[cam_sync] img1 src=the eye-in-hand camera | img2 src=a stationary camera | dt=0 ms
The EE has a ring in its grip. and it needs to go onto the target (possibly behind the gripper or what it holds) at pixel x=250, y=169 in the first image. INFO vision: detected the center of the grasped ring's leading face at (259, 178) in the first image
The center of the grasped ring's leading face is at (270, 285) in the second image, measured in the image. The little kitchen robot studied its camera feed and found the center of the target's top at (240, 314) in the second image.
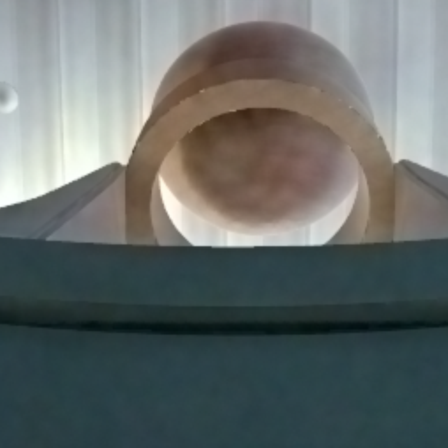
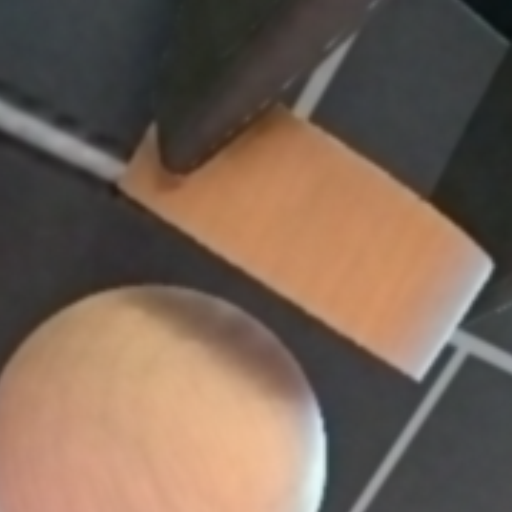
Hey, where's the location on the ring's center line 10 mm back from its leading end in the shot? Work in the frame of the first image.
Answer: (259, 197)
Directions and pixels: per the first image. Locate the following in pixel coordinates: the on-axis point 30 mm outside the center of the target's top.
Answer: (228, 248)
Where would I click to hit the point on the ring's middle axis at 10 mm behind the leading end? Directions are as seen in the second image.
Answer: (317, 211)
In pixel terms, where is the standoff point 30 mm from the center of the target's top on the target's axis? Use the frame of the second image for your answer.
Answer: (379, 78)
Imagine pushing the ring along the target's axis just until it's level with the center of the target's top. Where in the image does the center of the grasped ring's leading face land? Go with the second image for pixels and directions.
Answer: (251, 318)
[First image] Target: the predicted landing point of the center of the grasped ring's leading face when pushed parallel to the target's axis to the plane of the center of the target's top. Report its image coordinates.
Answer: (261, 168)
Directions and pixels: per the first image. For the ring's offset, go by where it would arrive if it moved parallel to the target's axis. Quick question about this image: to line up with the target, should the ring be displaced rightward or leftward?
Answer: It should be displaced leftward.
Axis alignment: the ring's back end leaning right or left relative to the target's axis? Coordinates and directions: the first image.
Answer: Right
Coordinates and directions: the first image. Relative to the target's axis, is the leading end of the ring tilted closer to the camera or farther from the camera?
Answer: Farther
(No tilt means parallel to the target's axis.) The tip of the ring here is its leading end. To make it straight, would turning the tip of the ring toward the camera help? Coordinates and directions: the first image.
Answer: Yes
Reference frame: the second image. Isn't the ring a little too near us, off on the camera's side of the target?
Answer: No
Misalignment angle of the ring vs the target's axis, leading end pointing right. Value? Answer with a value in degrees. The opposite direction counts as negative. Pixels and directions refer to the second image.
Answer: -1
